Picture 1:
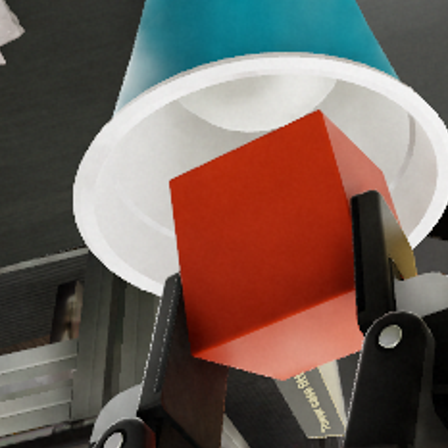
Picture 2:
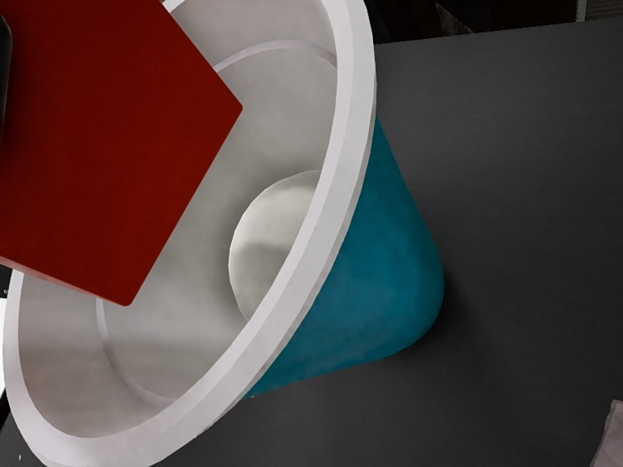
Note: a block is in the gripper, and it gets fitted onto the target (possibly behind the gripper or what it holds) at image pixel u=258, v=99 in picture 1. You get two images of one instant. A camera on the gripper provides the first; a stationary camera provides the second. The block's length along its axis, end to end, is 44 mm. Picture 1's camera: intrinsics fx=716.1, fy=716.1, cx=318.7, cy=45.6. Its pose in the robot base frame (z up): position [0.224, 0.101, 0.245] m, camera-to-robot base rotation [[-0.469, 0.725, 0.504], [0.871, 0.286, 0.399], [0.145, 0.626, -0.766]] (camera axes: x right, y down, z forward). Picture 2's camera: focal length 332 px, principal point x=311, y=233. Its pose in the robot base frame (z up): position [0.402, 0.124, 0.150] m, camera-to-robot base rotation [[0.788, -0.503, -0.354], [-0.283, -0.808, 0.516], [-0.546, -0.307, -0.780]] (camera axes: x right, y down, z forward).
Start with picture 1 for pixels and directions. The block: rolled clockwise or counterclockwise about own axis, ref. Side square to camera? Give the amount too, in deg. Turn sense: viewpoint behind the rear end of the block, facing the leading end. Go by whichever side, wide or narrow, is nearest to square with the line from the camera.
21° counterclockwise

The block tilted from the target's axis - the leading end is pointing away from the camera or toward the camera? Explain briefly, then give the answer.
Leading end at x=281, y=174
30 mm back along its center line: x=307, y=281
If it were straight, that would be at x=295, y=271
The difference has a component of 15.0 px away from the camera
At about 2.36 px/mm, that's 15.0 / 2.36 = 6.4 mm
Its rear end leans asin(6.4 / 30) = 12° that way, so its leading end points toward the camera
So: toward

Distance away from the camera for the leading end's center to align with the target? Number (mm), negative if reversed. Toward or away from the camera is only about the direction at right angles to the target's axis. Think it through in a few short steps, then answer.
Picture 1: leading end at x=281, y=174, target at x=258, y=99
Picture 2: leading end at x=134, y=196, target at x=263, y=235
Let g be the gap along the axis, d the offset away from picture 1's camera, and s the offset to the right in picture 1
s ≈ 3.8 mm
In picture 1 it looks 20.8 mm out along the axis: 0.69 g + 0.73 d - 0.01 s = 20.8
In picture 2 it looks 4.0 mm across the axis (down is positive): -0.99 d - 0.17 s = 4.0
Solving: g = 35.2 mm, d = -4.7 mm
So: +4.7

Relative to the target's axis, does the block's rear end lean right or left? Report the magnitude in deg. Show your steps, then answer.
Leading end at x=281, y=174
30 mm back along its center line: x=307, y=281
If it were straight, that would be at x=295, y=271
The difference has a component of 10.8 px right
At about 4.16 px/mm, that's 10.8 / 4.16 = 2.6 mm
Its rear end leans asin(2.6 / 30) = 5° that way, so its leading end points left
So: 5° right
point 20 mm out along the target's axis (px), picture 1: x=264, y=146
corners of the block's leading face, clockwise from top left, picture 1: x=166, y=179, x=319, y=106, x=383, y=170, x=252, y=228
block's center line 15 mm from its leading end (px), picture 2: x=64, y=148
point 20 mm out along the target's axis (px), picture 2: x=209, y=210
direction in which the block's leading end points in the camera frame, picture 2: [0.48, 0.52, 0.71]
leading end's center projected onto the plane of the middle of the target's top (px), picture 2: x=247, y=242
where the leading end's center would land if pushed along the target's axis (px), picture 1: x=269, y=86
